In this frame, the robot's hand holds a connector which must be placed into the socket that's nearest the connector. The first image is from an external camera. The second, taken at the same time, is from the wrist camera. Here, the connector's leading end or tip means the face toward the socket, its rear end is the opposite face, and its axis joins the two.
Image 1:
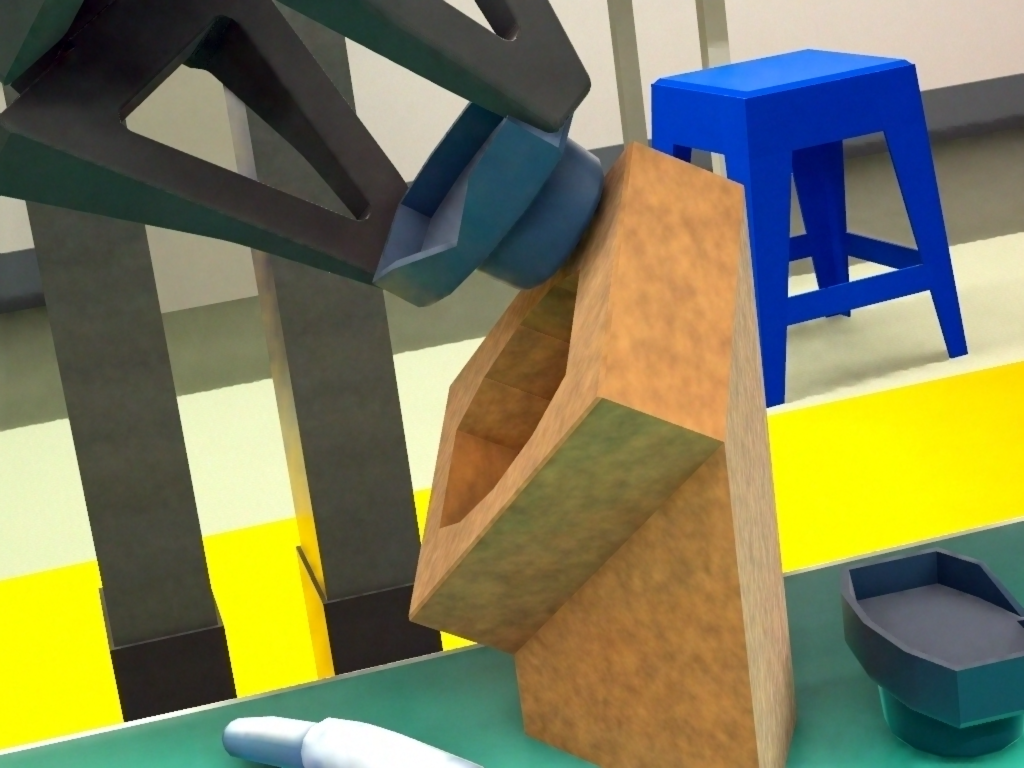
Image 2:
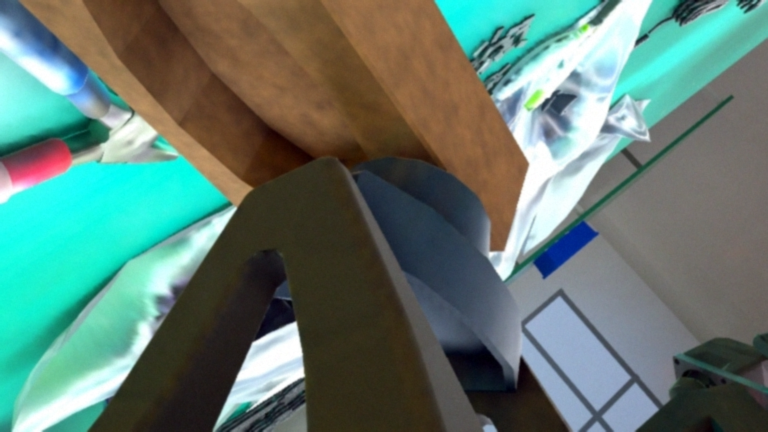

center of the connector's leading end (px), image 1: (566, 228)
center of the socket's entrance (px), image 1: (506, 404)
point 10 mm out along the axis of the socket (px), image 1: (454, 385)
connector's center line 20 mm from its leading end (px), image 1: (466, 175)
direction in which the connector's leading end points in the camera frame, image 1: [0.86, 0.44, 0.27]
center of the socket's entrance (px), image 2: (243, 109)
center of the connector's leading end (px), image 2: (417, 202)
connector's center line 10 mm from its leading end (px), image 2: (405, 254)
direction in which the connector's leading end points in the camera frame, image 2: [0.21, -0.83, 0.51]
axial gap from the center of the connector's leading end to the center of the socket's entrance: 2 mm
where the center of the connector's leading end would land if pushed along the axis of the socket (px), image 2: (421, 191)
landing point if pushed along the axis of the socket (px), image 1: (578, 233)

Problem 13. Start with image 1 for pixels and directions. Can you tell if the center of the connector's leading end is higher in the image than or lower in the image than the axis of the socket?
higher

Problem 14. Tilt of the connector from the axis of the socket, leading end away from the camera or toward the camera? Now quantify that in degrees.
away, 1 deg

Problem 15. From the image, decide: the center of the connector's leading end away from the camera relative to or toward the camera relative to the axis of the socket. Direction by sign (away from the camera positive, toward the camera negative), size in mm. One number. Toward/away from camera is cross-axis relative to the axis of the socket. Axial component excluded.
-5

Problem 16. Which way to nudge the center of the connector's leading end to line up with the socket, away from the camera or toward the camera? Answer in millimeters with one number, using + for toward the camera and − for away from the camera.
-5

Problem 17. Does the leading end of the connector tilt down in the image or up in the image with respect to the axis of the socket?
down
